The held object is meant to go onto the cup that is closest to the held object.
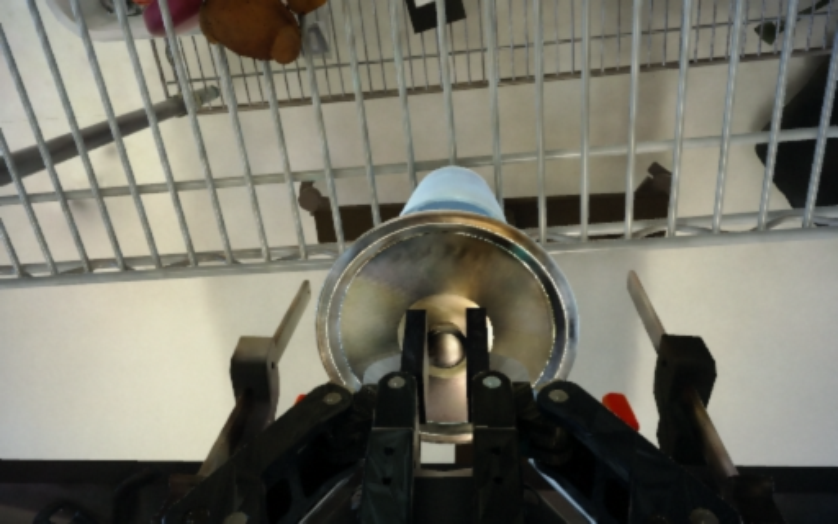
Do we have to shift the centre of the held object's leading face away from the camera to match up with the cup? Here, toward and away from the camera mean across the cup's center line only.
No
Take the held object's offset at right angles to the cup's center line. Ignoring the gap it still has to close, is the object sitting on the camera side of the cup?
No
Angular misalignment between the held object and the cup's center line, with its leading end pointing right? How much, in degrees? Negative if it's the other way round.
-0.9
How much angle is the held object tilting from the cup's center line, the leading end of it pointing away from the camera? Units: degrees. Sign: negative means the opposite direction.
4.2
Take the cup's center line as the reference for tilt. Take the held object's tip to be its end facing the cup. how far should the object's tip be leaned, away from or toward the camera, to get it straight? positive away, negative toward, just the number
-4.2°
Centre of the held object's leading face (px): [445, 331]
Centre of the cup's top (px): [449, 260]
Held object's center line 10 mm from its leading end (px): [444, 344]
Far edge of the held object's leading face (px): [437, 425]
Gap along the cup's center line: 7 mm
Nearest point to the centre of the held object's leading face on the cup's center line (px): [449, 268]
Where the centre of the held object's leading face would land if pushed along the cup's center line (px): [446, 322]
